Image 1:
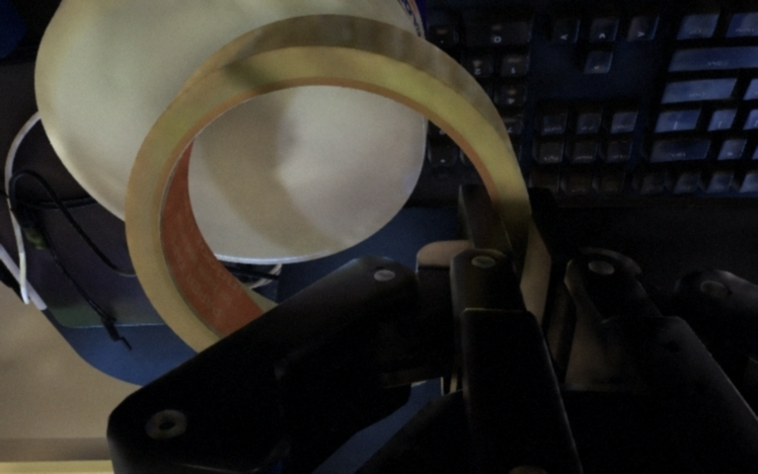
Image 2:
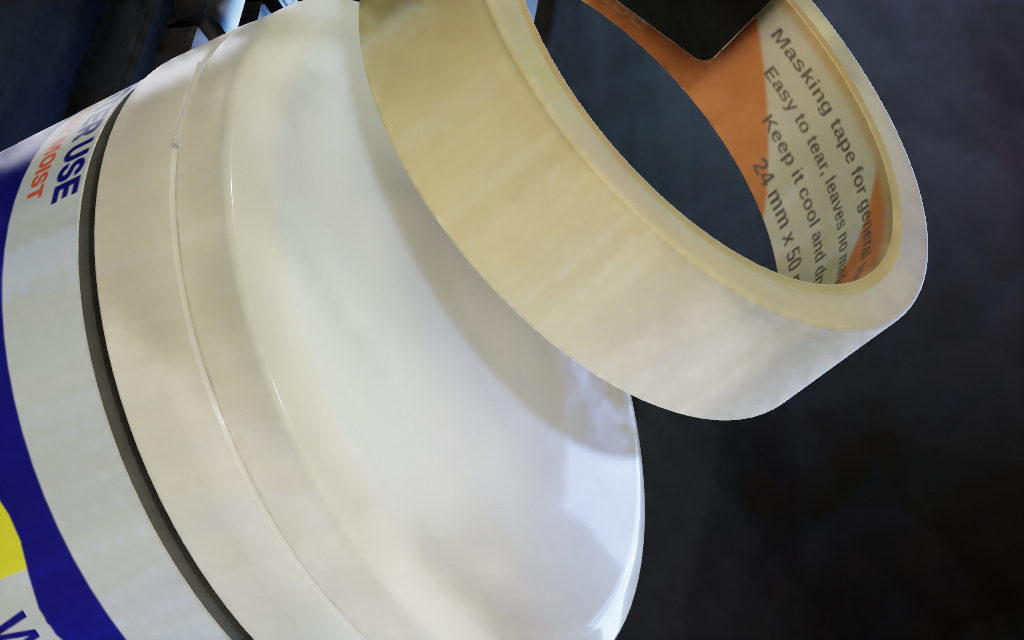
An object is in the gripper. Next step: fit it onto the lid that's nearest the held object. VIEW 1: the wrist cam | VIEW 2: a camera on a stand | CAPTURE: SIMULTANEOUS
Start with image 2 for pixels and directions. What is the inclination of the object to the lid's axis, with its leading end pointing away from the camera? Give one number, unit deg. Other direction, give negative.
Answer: 8
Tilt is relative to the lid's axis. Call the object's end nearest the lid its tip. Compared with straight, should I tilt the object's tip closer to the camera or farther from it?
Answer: Closer to the camera.
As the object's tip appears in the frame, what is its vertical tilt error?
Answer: Tip tilted down
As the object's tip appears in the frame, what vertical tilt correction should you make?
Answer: Tip tilted up
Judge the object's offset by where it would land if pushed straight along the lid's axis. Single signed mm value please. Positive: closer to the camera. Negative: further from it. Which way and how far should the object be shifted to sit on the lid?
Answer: 27
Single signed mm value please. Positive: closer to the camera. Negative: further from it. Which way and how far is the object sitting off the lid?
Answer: -27
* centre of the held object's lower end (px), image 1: (337, 197)
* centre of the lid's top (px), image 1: (231, 151)
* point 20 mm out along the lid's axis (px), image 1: (216, 202)
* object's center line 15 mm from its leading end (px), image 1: (332, 226)
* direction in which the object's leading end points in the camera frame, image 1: [0.03, -0.52, 0.86]
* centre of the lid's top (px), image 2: (482, 313)
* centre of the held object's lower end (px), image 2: (597, 163)
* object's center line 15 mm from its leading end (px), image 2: (662, 106)
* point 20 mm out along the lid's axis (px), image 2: (596, 265)
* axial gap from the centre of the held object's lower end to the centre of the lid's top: 15 mm
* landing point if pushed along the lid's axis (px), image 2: (516, 198)
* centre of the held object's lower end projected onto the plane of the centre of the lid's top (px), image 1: (341, 159)
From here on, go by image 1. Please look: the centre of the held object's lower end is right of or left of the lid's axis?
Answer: right
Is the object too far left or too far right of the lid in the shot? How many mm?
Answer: Right, 30 mm
